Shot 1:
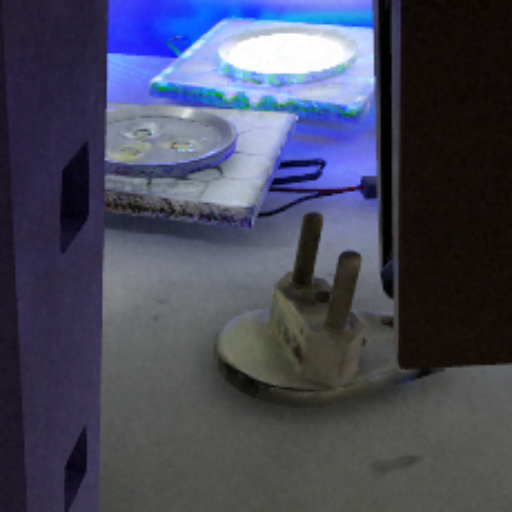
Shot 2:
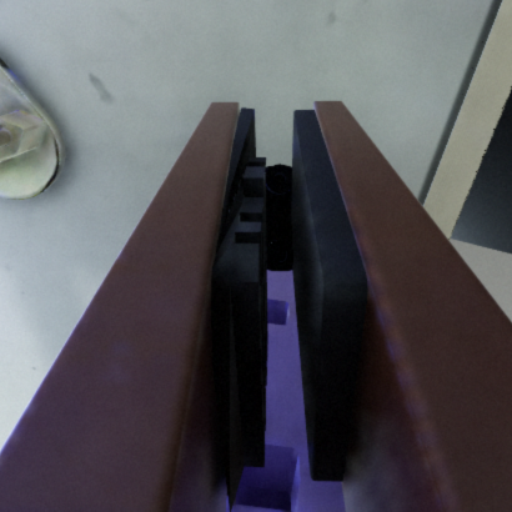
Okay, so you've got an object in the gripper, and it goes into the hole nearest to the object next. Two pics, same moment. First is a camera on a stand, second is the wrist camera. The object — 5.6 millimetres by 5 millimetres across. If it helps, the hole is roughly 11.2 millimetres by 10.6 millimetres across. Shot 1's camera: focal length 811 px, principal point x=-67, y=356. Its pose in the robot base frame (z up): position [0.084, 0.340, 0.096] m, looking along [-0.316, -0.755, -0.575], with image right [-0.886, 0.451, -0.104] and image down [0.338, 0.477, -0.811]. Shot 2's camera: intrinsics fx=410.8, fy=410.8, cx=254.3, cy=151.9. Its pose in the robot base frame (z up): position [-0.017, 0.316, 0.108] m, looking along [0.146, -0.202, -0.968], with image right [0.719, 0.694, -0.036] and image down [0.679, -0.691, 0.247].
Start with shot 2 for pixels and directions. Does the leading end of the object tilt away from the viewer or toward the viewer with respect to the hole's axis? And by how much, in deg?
25° toward

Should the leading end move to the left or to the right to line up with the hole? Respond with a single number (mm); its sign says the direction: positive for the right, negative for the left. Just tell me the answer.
+3.0

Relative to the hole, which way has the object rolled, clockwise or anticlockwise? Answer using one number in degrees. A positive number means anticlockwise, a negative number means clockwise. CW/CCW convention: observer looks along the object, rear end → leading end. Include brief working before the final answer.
Across its leading end, its midline runs from x=262, y=271 to x=297, y=271
Matched to the hole, that would run from x=262, y=271 to x=297, y=271
So it's rolled about 0°
=> 0

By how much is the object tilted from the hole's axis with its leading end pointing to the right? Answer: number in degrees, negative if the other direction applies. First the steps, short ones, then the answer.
Leading end at x=280, y=271
10 mm back along its center line: x=279, y=208
If it were straight, that would be at x=289, y=213
The difference has a component of 11.2 px to the left
At about 6.29 px/mm, that's 11.2 / 6.29 = 1.8 mm
Its rear end leans asin(1.8 / 10) = 10° that way, so its leading end points to the right
=> +10

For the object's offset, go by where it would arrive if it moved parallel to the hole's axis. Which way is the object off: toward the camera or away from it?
Away from the camera, 5.1 mm.

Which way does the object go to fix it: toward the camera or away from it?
Toward the camera, 5.1 mm.
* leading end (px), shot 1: x=394, y=265
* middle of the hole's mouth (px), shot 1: x=75, y=196
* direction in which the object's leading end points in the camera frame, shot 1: [-0.90, -0.45, 0.03]
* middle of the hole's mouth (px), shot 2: x=267, y=474
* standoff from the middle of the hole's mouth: 34.8 mm
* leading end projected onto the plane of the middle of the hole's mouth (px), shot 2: x=254, y=442
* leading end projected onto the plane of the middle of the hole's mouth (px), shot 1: x=81, y=229
